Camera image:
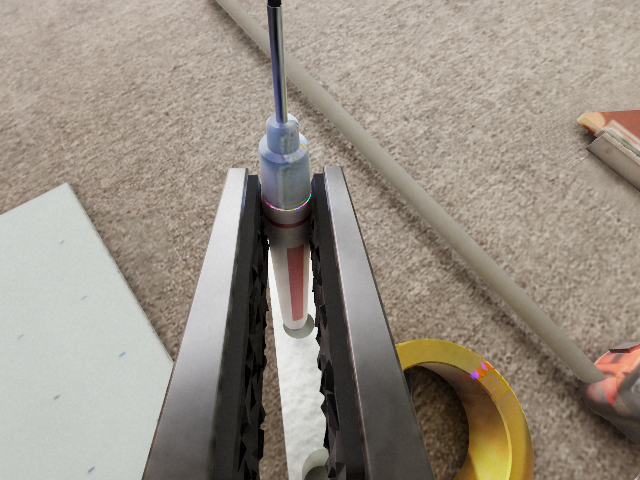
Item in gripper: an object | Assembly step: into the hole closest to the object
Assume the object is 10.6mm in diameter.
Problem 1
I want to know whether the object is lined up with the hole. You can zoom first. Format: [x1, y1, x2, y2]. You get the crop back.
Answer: [220, 220, 360, 360]
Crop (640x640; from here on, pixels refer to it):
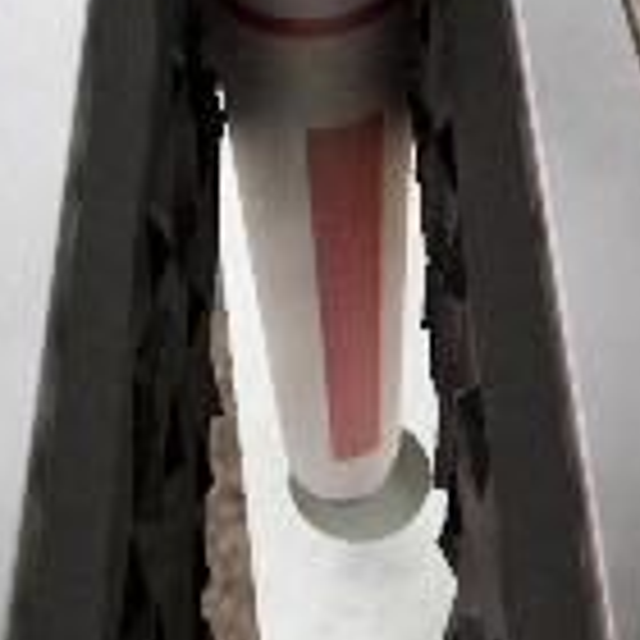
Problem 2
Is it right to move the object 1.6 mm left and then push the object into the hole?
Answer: No. That move goes the wrong way. Swing the object's tail end 14° farther from the camera, pivoting on its leading end. Move the object 1.6 mm right. Then slide it straight in.
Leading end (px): (343, 474)
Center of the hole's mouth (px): (360, 476)
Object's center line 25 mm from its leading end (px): (337, 384)
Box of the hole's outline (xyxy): [288, 414, 432, 542]
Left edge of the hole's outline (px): (288, 481)
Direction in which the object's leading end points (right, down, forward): [-0.05, 0.52, 0.85]
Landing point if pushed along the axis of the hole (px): (344, 480)
